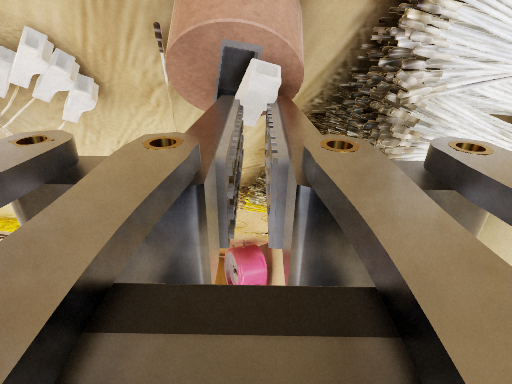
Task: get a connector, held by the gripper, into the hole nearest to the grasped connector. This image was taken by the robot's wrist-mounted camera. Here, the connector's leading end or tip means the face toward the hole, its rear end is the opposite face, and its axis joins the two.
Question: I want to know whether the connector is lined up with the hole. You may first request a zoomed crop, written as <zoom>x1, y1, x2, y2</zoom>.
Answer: <zoom>190, 30, 320, 160</zoom>
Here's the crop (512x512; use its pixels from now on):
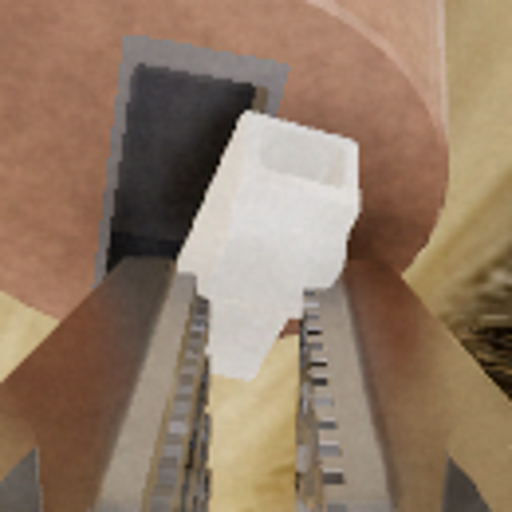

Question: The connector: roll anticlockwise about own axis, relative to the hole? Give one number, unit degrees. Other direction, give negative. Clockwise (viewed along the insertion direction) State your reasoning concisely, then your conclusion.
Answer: Across its leading end, its midline runs from x=195, y=216 to x=300, y=242
Matched to the hole, that would run from x=193, y=221 to x=302, y=238
So it's rolled about 7° clockwise
So: -7

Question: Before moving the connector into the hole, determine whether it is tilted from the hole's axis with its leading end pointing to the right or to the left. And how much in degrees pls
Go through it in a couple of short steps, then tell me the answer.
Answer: Leading end at x=248, y=229
10 mm back along its center line: x=246, y=324
If it were straight, that would be at x=245, y=325
The difference has a component of 1.1 px to the right
At about 11.59 px/mm, that's 1.1 / 11.59 = 0.1 mm
Its rear end leans asin(0.1 / 10) = 1° that way, so its leading end points to the left
So: 1° left

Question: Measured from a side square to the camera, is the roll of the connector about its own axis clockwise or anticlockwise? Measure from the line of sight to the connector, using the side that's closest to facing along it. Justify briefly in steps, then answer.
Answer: Across its leading end, its midline runs from x=195, y=216 to x=300, y=242
Square to the camera, that would run from x=193, y=228 to x=304, y=231
So it's rolled about 18° clockwise
So: clockwise

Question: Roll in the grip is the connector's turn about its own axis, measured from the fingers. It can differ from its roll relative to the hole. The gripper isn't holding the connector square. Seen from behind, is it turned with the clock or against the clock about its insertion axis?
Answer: It's turned with the clock.

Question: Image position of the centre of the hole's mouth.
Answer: x=177, y=197

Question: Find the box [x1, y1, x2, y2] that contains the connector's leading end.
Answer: [157, 105, 360, 326]

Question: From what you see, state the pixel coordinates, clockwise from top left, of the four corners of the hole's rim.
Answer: x=133, y=62, x=271, y=87, x=211, y=300, x=103, y=283

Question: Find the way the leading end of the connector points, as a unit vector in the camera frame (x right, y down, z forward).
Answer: [0.02, -0.93, 0.35]

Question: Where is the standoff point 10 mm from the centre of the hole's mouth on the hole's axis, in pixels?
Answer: x=171, y=293

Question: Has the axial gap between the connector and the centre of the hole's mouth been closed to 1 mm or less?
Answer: yes

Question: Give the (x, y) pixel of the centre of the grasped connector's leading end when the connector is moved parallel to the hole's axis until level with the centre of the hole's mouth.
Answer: x=249, y=224
